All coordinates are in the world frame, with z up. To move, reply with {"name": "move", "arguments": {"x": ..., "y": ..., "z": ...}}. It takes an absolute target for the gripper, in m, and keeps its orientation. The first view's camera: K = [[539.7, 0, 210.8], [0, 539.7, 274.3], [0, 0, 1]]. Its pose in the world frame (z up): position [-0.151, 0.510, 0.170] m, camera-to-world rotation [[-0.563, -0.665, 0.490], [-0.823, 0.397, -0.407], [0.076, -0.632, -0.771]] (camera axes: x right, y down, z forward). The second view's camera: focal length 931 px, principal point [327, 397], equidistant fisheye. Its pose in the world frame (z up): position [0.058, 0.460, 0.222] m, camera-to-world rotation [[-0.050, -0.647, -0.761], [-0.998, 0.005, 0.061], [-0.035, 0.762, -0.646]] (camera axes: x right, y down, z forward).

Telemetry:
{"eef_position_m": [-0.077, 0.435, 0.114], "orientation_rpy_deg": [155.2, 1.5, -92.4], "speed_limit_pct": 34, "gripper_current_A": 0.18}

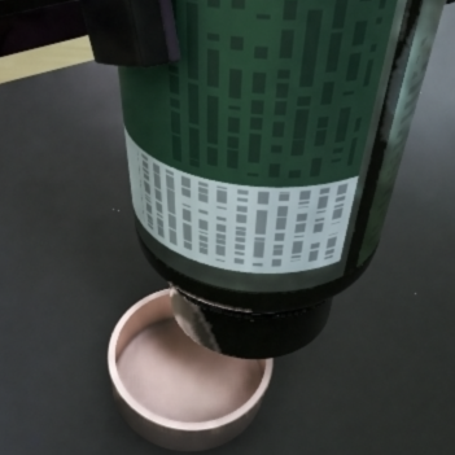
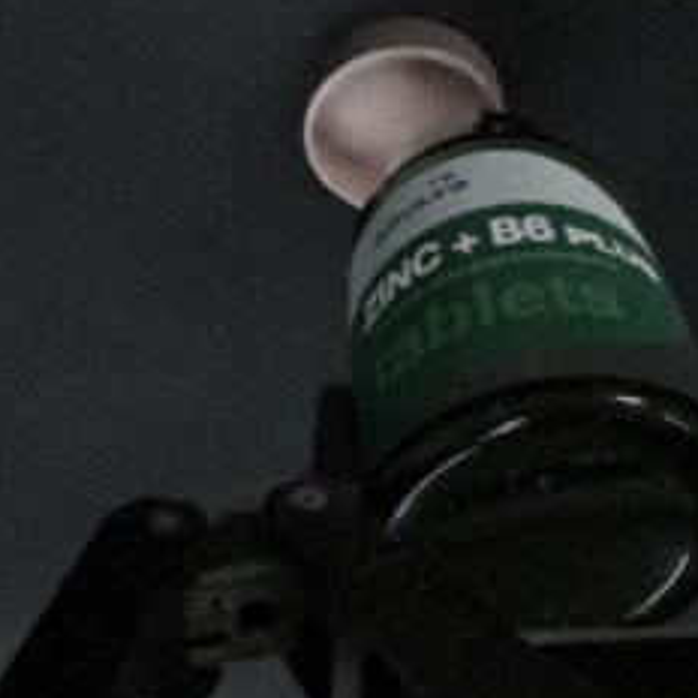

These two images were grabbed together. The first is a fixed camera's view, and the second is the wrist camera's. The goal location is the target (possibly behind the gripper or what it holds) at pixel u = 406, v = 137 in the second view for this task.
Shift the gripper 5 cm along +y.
{"name": "move", "arguments": {"x": -0.077, "y": 0.485, "z": 0.114}}
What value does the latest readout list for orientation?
[155.2, 1.5, -92.4]
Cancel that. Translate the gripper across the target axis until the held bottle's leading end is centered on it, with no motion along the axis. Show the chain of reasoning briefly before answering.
Now at [-0.077, 0.435, 0.114]
Move by [0.004, 0.017, 0.000]
x: -0.077 + 0.004 = -0.073
y: 0.435 + 0.017 = 0.452
z: 0.114 + 0.000 = 0.114
So: {"name": "move", "arguments": {"x": -0.073, "y": 0.452, "z": 0.114}}
